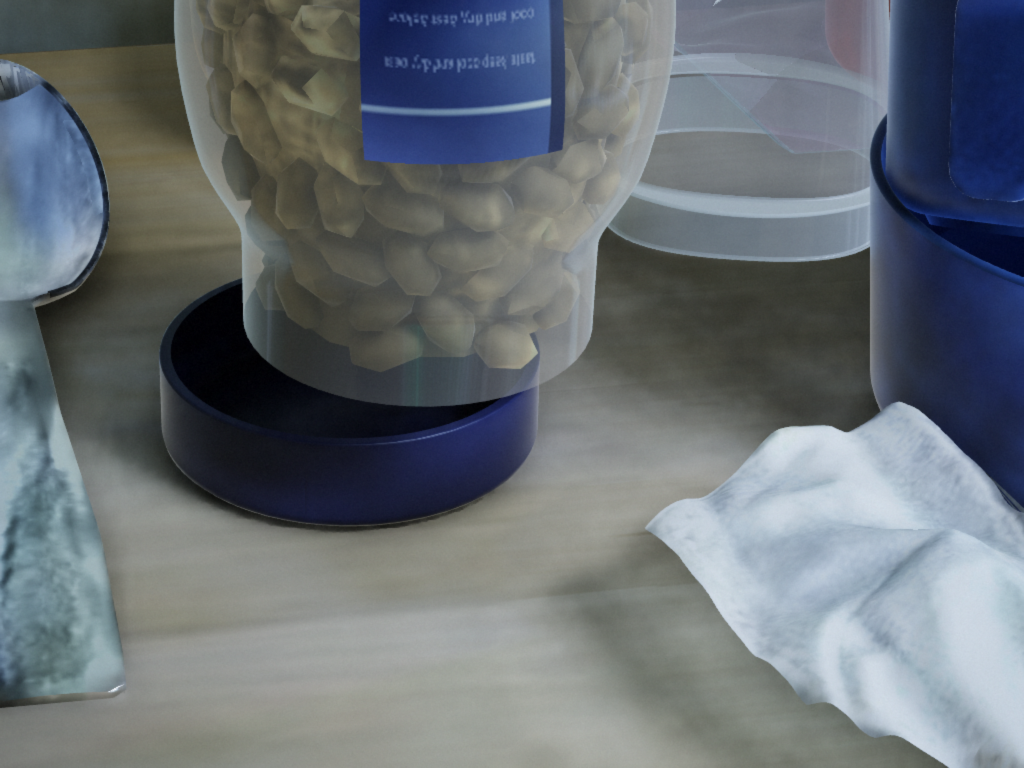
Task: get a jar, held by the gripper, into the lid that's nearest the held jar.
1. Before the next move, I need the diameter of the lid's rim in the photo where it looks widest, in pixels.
355 px
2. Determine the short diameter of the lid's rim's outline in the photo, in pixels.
172 px
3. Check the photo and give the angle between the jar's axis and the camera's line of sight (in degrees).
61°
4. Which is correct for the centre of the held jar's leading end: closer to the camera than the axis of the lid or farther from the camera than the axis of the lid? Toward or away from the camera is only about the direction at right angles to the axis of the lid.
Farther
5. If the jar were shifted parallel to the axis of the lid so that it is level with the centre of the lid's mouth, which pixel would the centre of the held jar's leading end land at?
(418, 332)
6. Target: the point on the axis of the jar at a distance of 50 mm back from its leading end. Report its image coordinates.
(420, 57)
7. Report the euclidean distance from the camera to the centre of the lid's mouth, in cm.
56.6 cm
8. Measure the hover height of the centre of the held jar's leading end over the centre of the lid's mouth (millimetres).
2.3 mm
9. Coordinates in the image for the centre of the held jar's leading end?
(418, 320)
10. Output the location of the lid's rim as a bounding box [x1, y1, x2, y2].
[172, 266, 527, 438]
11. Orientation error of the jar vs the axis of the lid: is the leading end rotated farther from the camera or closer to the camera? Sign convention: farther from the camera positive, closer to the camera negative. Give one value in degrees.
0
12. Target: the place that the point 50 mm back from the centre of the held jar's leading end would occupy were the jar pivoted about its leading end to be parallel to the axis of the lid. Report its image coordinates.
(420, 57)
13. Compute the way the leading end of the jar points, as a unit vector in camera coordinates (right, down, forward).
[-0.02, 0.87, 0.49]
